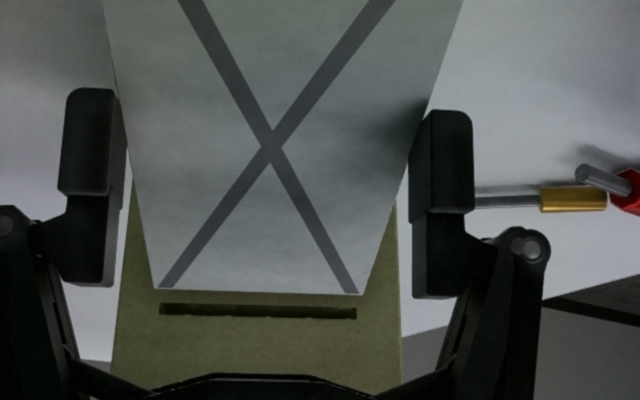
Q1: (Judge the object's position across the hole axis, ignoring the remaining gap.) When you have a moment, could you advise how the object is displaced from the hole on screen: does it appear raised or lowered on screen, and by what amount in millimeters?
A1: Raised, 2.0 mm

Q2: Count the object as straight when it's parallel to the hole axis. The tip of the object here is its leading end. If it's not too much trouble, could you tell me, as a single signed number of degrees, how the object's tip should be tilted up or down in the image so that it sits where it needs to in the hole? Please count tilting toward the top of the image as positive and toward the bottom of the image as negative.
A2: +11.5°

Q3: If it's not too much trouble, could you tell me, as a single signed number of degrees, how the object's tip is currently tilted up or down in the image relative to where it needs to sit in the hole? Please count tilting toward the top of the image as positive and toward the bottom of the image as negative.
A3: -11.5°

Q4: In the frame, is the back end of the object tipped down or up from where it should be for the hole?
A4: up
